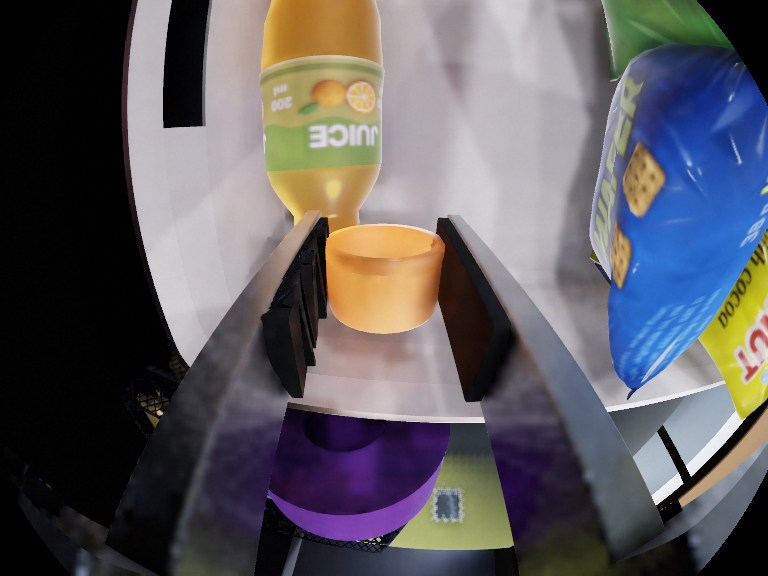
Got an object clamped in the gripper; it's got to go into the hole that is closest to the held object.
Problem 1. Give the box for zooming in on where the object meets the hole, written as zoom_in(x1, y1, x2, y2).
zoom_in(230, 190, 550, 510)
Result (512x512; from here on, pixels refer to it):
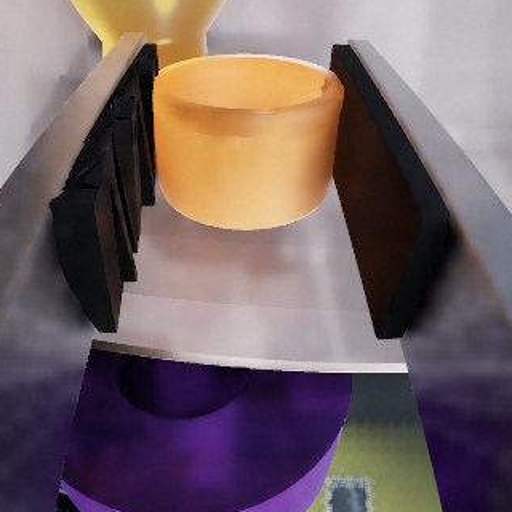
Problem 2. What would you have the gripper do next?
Shift the object 0.0145 m to the left and 0.0020 m nearer to the camera. Then guide it straight in.
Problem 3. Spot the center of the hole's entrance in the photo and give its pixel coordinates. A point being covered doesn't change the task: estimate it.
(181, 361)
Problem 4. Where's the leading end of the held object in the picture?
(245, 183)
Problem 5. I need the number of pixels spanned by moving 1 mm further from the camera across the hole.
3.3
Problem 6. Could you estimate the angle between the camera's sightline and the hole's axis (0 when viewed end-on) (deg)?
39°
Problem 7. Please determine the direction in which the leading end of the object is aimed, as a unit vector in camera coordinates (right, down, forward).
[-0.01, 0.89, 0.46]
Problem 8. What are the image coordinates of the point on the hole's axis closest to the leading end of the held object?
(161, 192)
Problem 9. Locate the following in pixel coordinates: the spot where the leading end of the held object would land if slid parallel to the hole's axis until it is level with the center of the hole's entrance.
(243, 351)
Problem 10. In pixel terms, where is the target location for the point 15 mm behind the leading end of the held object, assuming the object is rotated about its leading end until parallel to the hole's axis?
(245, 102)
